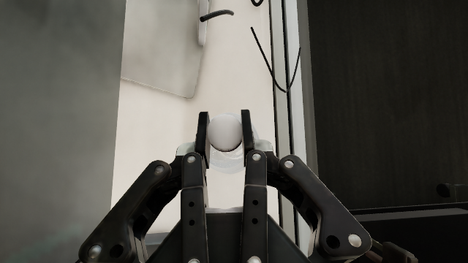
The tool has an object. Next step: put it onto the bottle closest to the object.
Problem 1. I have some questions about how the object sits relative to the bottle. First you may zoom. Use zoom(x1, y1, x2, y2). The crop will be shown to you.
zoom(180, 80, 280, 180)
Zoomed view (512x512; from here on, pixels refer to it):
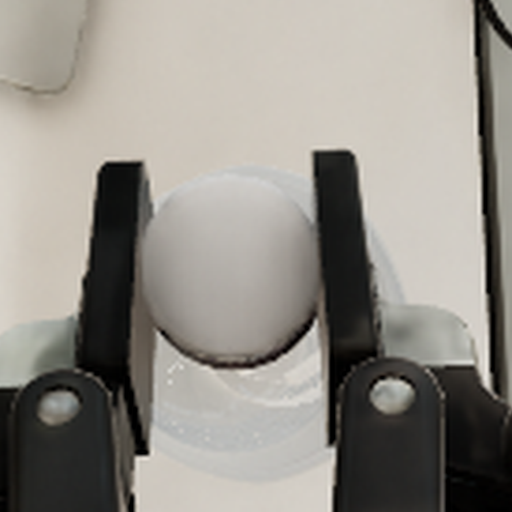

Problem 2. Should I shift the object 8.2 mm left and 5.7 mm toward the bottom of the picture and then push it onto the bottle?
Not yet. That move goes the wrong way. Swing the object's back end 6.8° right and 3.5° toward the bottom of the picture, pivoting on its leading end. Shift the object 8.2 mm right and 5.7 mm toward the bottom of the picture. Then slide it straight on.

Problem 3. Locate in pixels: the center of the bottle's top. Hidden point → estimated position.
[283, 318]

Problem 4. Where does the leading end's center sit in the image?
[234, 278]

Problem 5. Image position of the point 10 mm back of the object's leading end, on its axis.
[231, 270]

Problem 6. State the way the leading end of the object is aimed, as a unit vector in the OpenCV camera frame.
[0.00, 0.13, 0.99]

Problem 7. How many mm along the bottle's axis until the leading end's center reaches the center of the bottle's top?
Unclear from nearly end-on: about 3 to 23 mm. A look from the side would help.

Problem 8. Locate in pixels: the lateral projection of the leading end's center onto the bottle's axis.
[288, 317]

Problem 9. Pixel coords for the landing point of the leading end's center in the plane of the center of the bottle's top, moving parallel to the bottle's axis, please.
[231, 281]
